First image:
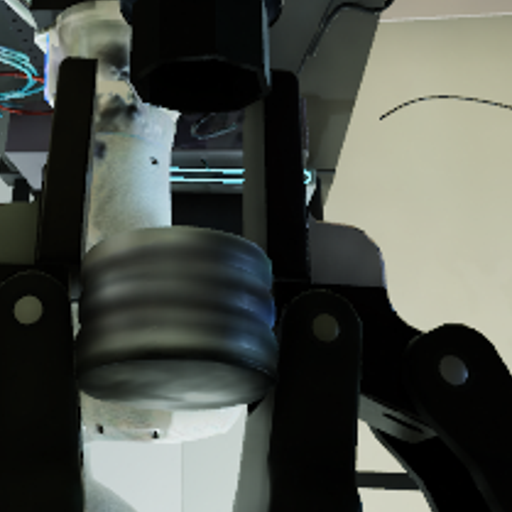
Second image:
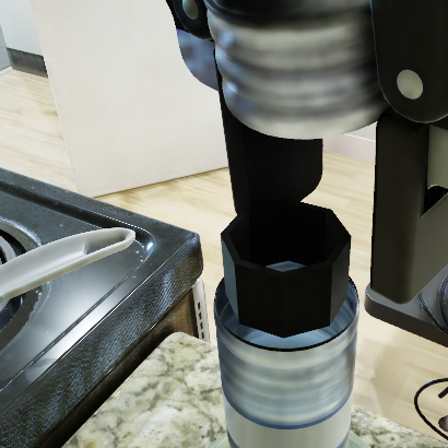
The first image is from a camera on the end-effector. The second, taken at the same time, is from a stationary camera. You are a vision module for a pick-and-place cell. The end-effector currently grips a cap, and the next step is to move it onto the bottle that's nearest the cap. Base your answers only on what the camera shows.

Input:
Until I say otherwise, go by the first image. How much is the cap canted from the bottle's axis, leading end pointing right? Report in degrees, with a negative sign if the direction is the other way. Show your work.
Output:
Leading end at (176, 264)
10 mm back along its center line: (175, 329)
If it were straight, that would be at (174, 332)
The difference has a component of 0.9 px right
At about 6.7 px/mm, that's 0.9 / 6.7 = 0.1 mm
Its rear end leans asin(0.1 / 10) = 1° that way, so its leading end points left
So: -1
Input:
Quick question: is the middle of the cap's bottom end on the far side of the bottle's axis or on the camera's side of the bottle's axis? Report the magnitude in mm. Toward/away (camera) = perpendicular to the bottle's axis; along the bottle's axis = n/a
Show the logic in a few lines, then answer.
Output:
The first image: leading end at (176, 264), bottle at (200, 87)
The second image: leading end at (316, 85), bottle at (285, 234)
Let g be the gap along the axis, d the offset away from the first image's camera, and s the offset to the right in the first image
s ≈ -3.6 mm
In the first image it looks 27.7 mm out along the axis: 0.91 g + 0.42 d + 0.01 s = 27.7
In the second image it looks 5.2 mm across the axis (right is positive): 0.6 d - 0.8 s = 5.2
Solving: g = 28.7 mm, d = 3.9 mm
So: 3.9 mm to the far side
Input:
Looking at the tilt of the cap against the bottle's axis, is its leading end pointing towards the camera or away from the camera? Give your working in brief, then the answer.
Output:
If it were straight, the cap would be seen about 78° from end-on
It's seen about 68° from end-on
Its rear end leans 78 - 68 = 10° towards the camera, so its leading end points away from the camera
So: Away
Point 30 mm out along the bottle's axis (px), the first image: (199, 267)
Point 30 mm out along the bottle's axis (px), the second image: (283, 81)
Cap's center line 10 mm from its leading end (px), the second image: (311, 26)
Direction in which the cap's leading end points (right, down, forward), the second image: [0.13, 0.69, 0.72]
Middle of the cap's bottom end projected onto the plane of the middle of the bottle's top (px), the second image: (313, 231)
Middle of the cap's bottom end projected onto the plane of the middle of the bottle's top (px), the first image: (179, 96)
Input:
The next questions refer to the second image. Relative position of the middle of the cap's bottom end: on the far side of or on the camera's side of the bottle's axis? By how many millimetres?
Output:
1.2 mm to the far side
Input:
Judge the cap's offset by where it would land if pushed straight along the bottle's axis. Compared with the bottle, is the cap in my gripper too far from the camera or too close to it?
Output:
It's too far from the camera.
